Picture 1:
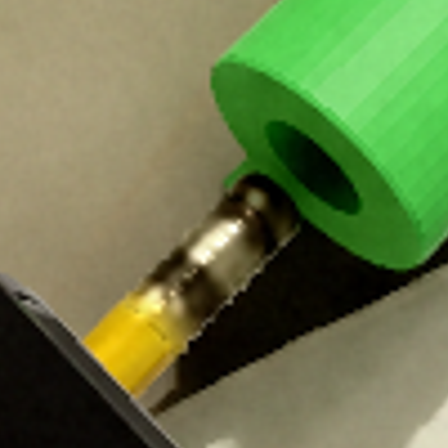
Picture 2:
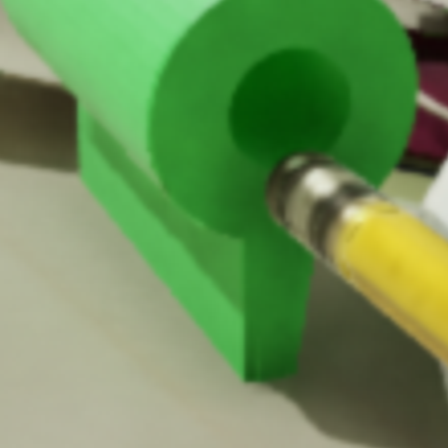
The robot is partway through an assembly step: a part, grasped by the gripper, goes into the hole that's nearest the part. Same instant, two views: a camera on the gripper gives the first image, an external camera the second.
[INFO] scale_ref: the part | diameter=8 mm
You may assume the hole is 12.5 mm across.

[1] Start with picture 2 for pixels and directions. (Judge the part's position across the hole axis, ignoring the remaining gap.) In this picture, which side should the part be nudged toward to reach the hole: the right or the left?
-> It should be nudged toward the right.
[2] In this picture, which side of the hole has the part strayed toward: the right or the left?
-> It has strayed toward the left.
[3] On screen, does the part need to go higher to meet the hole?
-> Yes
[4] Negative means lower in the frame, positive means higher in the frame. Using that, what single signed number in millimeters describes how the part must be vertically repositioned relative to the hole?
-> +7 mm
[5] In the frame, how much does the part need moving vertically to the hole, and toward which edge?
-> 7 mm, toward the top edge
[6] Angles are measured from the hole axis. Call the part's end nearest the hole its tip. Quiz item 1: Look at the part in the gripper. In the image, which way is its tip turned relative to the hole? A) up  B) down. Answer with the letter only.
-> B
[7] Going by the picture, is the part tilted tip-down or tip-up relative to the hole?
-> tip-down
